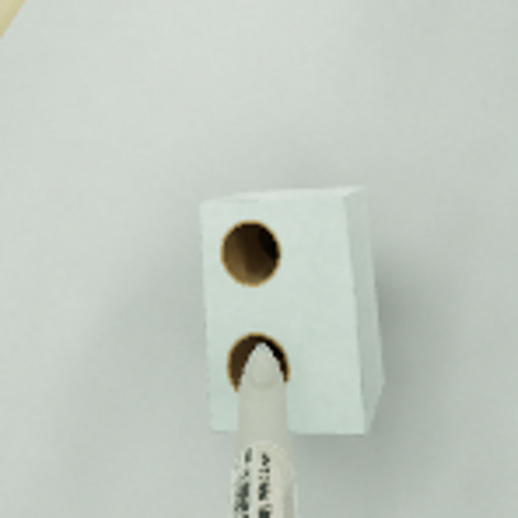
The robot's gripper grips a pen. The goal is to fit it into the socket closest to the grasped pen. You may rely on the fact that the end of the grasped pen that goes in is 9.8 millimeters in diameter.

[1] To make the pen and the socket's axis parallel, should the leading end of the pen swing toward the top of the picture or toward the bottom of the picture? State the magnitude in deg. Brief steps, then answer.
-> Leading end at (262, 351)
50 mm back along its center line: (263, 456)
If it were straight, that would be at (200, 417)
The difference has a component of 36.0 px toward the bottom of the picture
At about 6.22 px/mm, that's 36.0 / 6.22 = 5.8 mm
Its rear end leans asin(5.8 / 50) = 7° that way, so its leading end points toward the top of the picture
Final answer: Down, 7°
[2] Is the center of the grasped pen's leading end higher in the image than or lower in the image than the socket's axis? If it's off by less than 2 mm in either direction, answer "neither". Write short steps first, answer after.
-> Leading end at (262, 351), socket at (257, 367)
Gap along the axis ≈ 2.8 mm
Pushed straight in, it lands at (264, 348)
Its miss has a component of 19.4 px toward the top of the picture
Scale that way ≈ 4.54 px/mm
Offset = 19.4 / 4.54 = 4.3 mm
Final answer: Higher
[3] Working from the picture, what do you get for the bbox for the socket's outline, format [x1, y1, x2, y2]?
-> [229, 335, 287, 400]
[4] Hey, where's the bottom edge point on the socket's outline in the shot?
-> (258, 400)
